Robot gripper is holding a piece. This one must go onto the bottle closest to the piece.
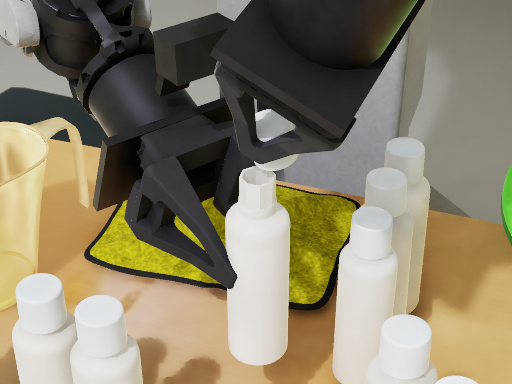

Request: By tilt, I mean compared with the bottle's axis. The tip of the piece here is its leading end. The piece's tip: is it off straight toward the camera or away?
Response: Away, by 9°.
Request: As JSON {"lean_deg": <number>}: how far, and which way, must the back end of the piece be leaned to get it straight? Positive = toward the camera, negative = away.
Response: {"lean_deg": -9}
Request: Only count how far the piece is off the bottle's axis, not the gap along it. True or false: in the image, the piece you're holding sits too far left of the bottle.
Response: False
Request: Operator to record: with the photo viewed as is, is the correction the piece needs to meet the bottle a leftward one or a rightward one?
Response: Leftward
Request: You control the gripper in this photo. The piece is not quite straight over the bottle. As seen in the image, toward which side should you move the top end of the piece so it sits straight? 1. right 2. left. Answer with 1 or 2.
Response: 1
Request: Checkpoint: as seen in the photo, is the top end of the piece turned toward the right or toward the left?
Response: left
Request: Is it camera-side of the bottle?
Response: No.
